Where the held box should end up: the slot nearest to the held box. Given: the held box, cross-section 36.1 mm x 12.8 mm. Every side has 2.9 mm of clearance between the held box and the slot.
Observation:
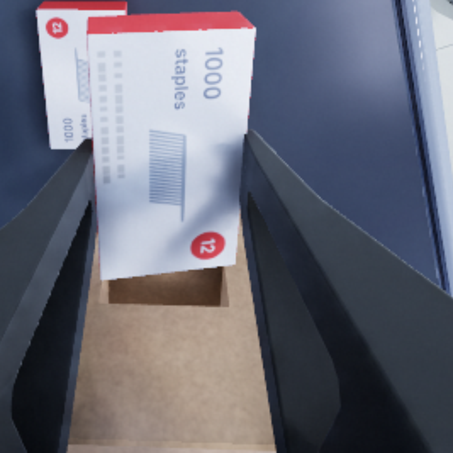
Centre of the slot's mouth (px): [164, 280]
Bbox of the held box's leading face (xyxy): [99, 230, 235, 281]
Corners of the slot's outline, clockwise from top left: [106, 256], [223, 259], [229, 307], [98, 303]
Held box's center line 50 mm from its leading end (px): [168, 91]
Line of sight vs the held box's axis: 44°
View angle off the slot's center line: 41°
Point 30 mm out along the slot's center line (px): [165, 209]
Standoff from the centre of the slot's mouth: 30.2 mm
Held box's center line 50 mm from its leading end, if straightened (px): [169, 92]
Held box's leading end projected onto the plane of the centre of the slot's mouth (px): [164, 330]

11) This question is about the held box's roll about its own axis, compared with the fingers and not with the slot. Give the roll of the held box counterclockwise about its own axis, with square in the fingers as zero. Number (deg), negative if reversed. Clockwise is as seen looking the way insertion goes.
8

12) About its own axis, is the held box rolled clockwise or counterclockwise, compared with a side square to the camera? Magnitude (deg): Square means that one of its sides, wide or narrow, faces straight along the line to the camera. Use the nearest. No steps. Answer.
Counterclockwise, 9°

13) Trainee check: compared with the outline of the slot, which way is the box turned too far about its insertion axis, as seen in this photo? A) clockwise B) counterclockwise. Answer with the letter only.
B

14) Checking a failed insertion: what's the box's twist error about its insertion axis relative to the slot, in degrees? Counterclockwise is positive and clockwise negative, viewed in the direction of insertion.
10°

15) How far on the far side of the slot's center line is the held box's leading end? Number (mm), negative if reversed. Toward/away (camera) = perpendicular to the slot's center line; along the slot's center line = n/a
-17.7
